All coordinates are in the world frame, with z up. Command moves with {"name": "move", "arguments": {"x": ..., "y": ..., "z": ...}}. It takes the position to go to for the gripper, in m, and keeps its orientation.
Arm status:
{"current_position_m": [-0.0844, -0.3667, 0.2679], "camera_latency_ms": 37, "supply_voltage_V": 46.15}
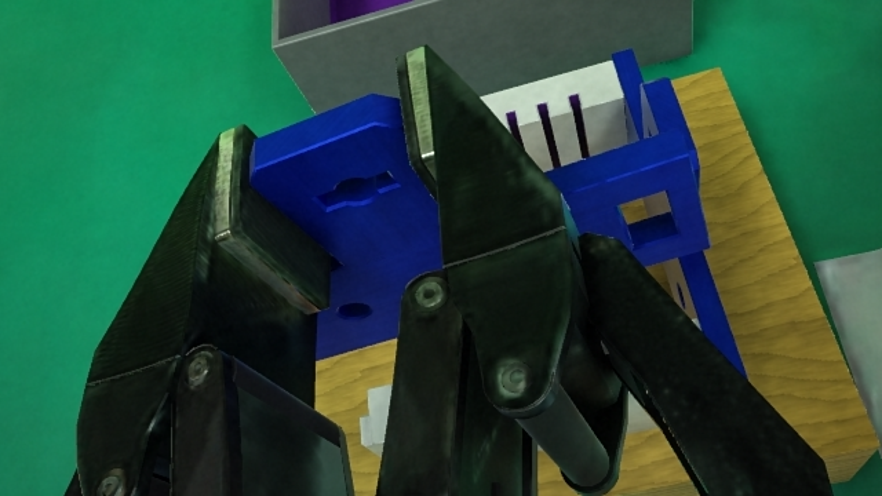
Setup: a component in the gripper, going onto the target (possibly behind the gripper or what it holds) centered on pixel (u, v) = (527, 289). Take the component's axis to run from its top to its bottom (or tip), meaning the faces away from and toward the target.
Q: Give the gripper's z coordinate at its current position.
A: 0.2679

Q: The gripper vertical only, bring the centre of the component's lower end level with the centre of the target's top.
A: {"name": "move", "arguments": {"x": -0.0844, "y": -0.3667, "z": 0.2112}}

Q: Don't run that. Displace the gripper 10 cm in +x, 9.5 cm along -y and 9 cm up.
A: {"name": "move", "arguments": {"x": 0.0156, "y": -0.4617, "z": 0.3579}}
